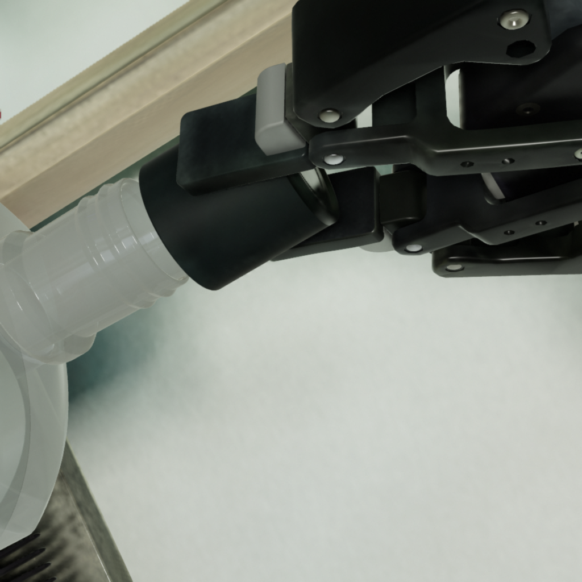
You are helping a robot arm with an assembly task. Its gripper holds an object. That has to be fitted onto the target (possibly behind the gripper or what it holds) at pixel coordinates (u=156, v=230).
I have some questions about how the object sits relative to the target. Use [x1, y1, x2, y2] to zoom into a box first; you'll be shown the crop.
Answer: [60, 100, 330, 370]
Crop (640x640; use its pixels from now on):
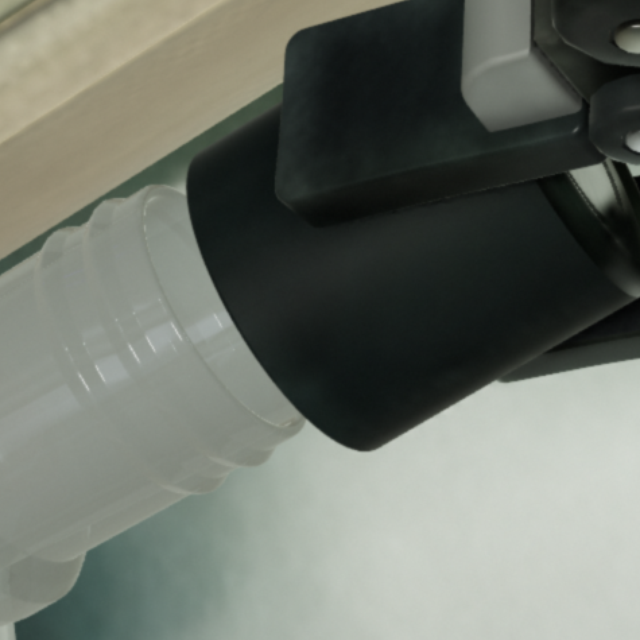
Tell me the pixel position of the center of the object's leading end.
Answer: [288, 301]
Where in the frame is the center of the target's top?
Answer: [227, 308]
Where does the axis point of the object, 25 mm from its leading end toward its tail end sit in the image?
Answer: [463, 199]
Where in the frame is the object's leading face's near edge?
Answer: [237, 333]
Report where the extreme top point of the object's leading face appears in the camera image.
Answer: [197, 150]
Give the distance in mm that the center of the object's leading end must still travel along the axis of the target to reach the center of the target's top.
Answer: 6.3 mm
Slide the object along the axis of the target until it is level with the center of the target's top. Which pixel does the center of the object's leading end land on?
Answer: [245, 327]
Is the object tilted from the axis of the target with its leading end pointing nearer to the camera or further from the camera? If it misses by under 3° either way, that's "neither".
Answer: neither
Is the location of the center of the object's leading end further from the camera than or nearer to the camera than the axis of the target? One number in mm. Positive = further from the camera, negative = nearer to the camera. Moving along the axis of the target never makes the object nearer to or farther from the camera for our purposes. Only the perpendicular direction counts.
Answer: 1.9
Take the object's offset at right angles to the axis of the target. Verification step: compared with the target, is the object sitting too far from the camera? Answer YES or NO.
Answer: YES
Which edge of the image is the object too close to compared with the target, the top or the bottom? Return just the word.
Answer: bottom
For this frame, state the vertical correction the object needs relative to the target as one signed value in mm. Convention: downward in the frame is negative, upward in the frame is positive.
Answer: +3.0 mm
